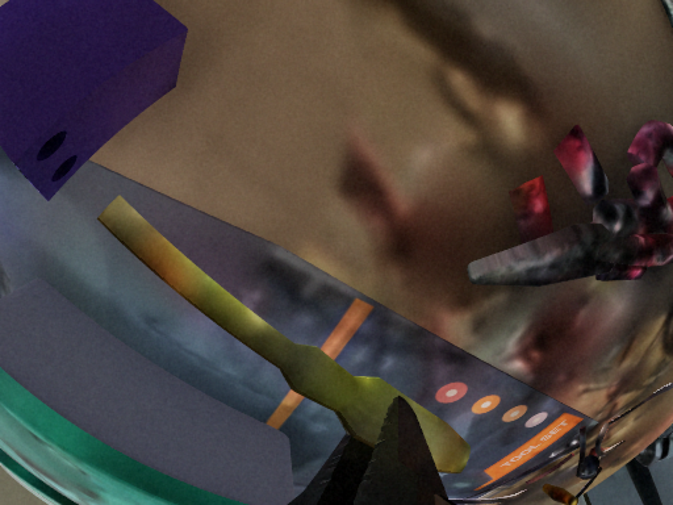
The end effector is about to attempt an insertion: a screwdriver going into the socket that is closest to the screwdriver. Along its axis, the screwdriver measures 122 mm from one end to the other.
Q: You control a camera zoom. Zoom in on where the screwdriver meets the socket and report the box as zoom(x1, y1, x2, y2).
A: zoom(0, 80, 220, 300)
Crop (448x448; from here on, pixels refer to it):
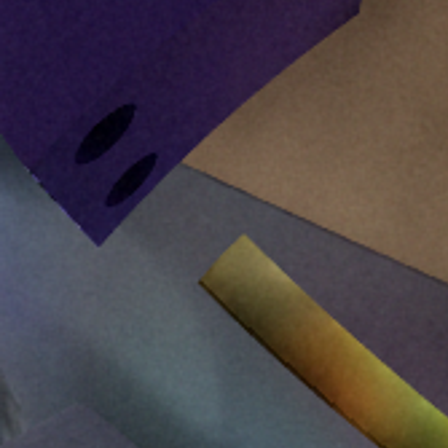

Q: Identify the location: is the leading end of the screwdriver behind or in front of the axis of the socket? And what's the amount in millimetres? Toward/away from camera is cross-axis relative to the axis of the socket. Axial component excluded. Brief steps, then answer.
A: Leading end at (219, 256), socket at (105, 134)
Gap along the axis ≈ 20.4 mm
Pushed straight in, it lands at (100, 126)
Its miss has a component of 9.7 px toward the viewer
Scale that way ≈ 4.92 px/mm
Offset = 9.7 / 4.92 = 2.0 mm
So: in front, 2.0 mm

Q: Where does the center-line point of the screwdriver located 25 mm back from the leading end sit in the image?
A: (412, 434)

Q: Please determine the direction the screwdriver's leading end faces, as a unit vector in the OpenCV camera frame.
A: [-0.69, -0.65, -0.31]

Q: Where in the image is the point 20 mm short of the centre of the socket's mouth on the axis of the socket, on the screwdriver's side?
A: (220, 259)
